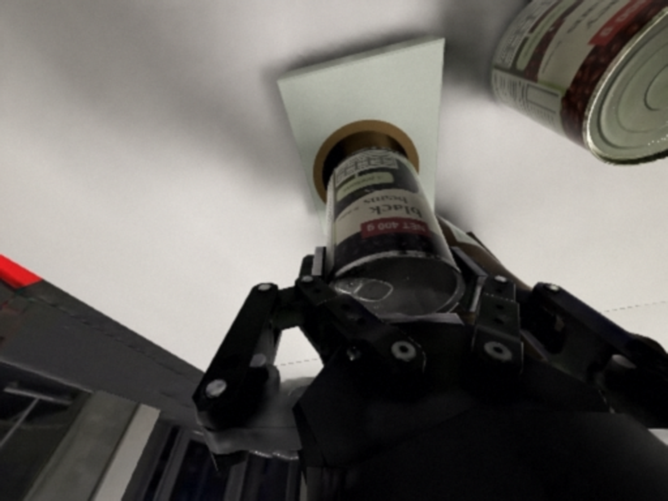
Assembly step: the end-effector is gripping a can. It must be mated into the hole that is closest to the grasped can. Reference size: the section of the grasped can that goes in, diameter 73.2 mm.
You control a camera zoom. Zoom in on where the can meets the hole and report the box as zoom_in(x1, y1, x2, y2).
zoom_in(250, 110, 490, 350)
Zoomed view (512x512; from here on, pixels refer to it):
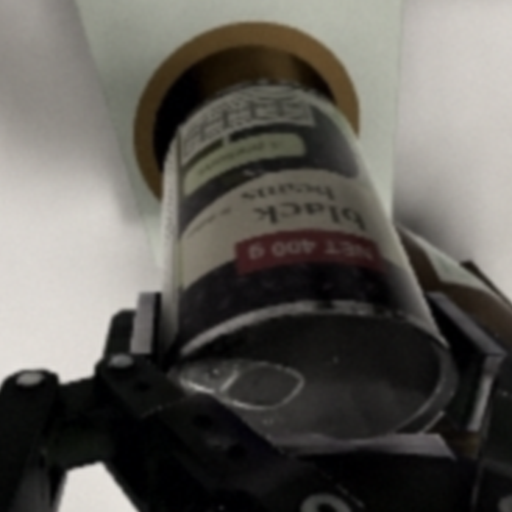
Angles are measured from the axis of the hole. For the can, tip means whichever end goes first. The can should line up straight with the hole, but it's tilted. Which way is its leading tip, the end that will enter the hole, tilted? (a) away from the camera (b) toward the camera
b
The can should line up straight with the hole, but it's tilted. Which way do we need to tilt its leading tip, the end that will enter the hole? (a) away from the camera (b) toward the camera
a
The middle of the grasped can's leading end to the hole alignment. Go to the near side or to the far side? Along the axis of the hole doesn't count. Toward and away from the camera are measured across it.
near side
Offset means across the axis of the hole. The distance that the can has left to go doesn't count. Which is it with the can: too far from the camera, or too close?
Too far from the camera, 4.0 mm.
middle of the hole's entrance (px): [245, 142]
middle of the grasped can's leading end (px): [258, 169]
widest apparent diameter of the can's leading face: 190 px
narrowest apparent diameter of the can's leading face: 157 px
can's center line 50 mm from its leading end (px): [274, 257]
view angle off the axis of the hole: 27°
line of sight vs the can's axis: 35°
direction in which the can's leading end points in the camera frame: [-0.01, -0.73, 0.68]
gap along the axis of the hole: 16.4 mm
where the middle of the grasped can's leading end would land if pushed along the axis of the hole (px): [254, 149]
